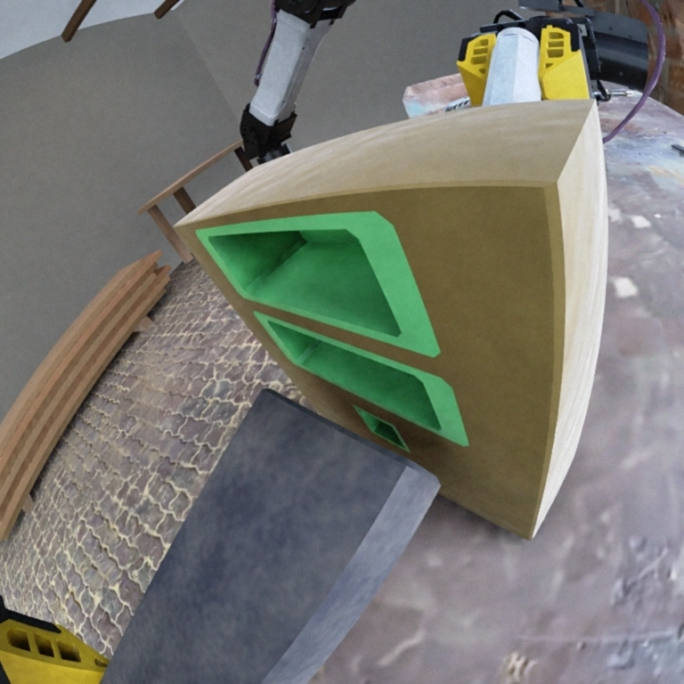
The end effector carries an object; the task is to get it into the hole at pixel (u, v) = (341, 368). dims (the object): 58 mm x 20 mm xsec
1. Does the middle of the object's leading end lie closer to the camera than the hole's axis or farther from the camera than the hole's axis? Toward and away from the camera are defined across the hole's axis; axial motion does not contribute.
Farther

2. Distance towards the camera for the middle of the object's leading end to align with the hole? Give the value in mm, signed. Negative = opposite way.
5
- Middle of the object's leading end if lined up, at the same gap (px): (313, 400)
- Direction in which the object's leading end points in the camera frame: [0.50, -0.83, 0.26]
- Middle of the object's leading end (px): (342, 429)
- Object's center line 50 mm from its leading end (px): (253, 576)

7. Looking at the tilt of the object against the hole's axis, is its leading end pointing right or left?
Left

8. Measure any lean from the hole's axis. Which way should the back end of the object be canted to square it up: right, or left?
It should be canted left.
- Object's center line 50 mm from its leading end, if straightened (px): (223, 564)
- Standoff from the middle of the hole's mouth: 11 mm
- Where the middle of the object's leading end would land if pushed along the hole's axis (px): (368, 397)
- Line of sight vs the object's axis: 87 deg
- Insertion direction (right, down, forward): [0.63, -0.70, 0.35]

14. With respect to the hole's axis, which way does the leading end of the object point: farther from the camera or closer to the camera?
Closer
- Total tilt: 12 deg
